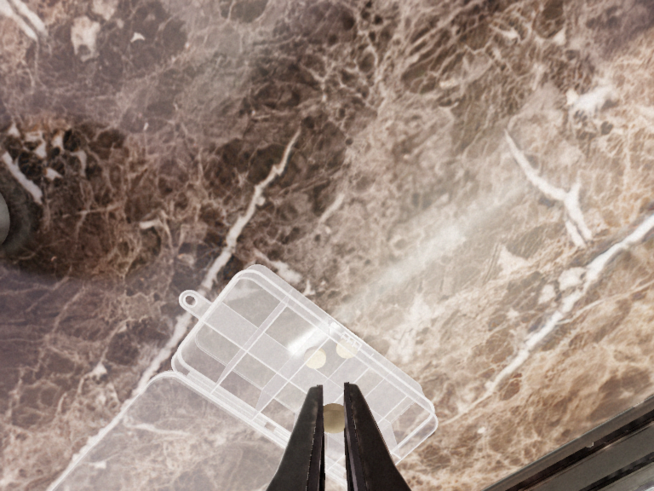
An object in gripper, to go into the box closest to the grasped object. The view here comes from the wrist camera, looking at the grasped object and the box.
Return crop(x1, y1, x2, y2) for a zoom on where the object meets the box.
crop(270, 310, 410, 450)
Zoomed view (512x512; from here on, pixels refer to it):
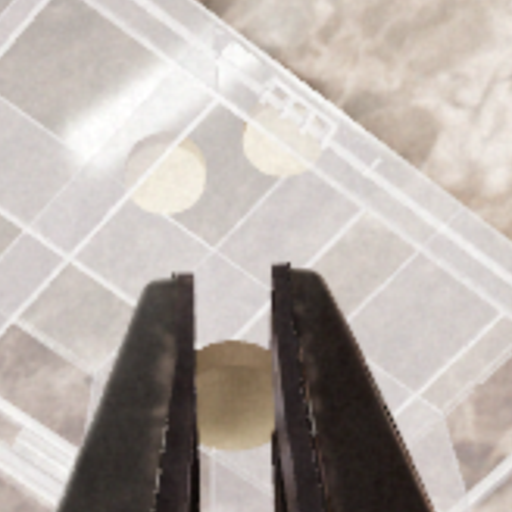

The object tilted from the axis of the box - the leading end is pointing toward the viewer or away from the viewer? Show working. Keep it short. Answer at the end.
Leading end at (232, 369)
10 mm back along its center line: (235, 469)
If it were straight, that would be at (235, 462)
The difference has a component of 6.9 px away from the viewer
At about 8.32 px/mm, that's 6.9 / 8.32 = 0.8 mm
Its tail end leans asin(0.8 / 10) = 5° that way, so its leading end points toward the viewer
Final answer: Toward

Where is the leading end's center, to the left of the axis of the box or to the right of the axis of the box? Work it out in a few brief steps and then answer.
Leading end at (232, 369), box at (216, 233)
Gap along the axis ≈ 19.7 mm
Pushed straight in, it lands at (228, 233)
Its miss has a component of 11.7 px to the right
Scale that way ≈ 7.64 px/mm
Offset = 11.7 / 7.64 = 1.5 mm
Final answer: Right

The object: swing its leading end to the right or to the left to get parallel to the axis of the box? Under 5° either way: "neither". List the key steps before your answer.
Leading end at (232, 369)
10 mm back along its center line: (235, 469)
If it were straight, that would be at (235, 462)
The difference has a component of 0.0 px to the right
At about 10.31 px/mm, that's 0.0 / 10.31 = 0.0 mm
Its tail end leans asin(0.0 / 10) = 0° that way
Final answer: neither

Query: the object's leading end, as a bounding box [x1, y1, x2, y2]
[177, 327, 286, 409]

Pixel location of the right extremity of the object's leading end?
(287, 368)

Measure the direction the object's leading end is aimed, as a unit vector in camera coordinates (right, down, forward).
[0.00, -0.29, 0.96]
